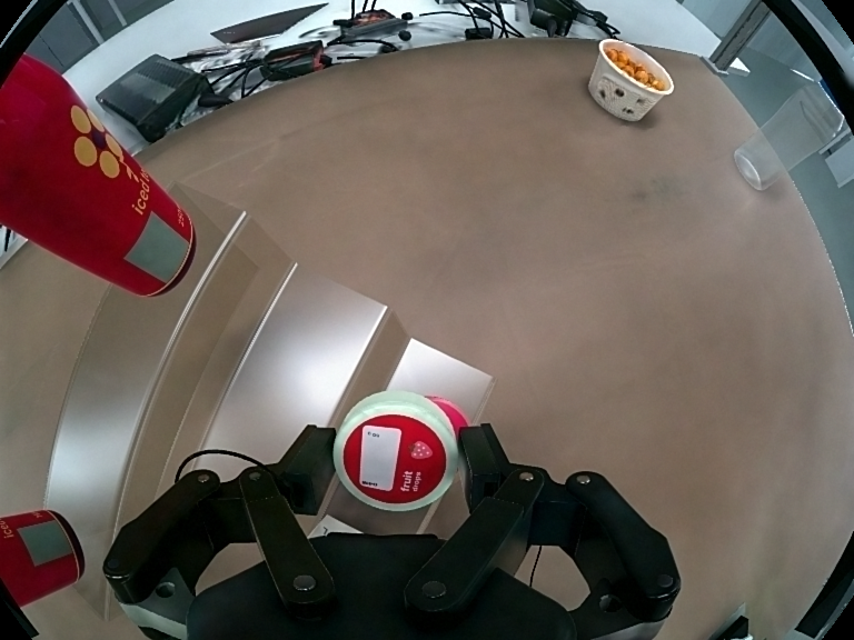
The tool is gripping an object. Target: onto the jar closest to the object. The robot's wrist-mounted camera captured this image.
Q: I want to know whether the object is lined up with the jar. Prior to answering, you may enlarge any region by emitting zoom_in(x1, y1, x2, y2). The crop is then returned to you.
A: zoom_in(290, 340, 530, 580)
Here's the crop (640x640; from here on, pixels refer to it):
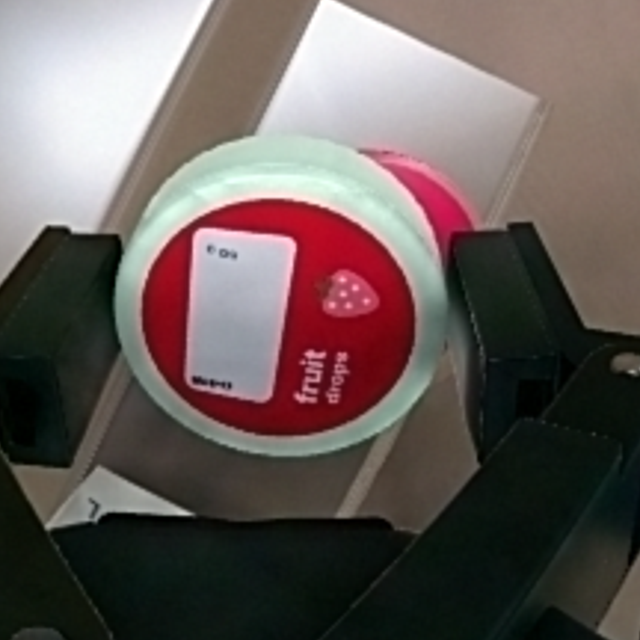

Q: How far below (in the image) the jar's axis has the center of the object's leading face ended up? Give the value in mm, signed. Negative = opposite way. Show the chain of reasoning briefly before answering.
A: Leading end at (285, 280), jar at (374, 282)
Gap along the axis ≈ 10.9 mm
Pushed straight on, it lands at (287, 273)
Its miss has a component of 9.1 px up in the image
Scale that way ≈ 5.14 px/mm
Offset = 9.1 / 5.14 = 1.8 mm
=> -1.8

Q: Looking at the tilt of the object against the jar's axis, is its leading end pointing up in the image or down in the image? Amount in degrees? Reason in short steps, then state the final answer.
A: Leading end at (285, 280)
10 mm back along its center line: (281, 305)
If it were straight, that would be at (283, 287)
The difference has a component of 18.1 px down in the image
At about 5.79 px/mm, that's 18.1 / 5.79 = 3.1 mm
Its tail end leans asin(3.1 / 10) = 18° that way, so its leading end points up in the image
=> 18 degrees up

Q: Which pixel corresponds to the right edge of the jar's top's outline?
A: (498, 279)

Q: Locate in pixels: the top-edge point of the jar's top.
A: (374, 158)

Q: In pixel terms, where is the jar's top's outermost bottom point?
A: (374, 402)

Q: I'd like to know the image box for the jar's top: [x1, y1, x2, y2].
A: [249, 159, 497, 402]

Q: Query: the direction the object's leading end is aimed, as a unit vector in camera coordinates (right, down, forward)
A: [-0.02, -0.09, 1.00]

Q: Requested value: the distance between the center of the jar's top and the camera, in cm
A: 18.1 cm
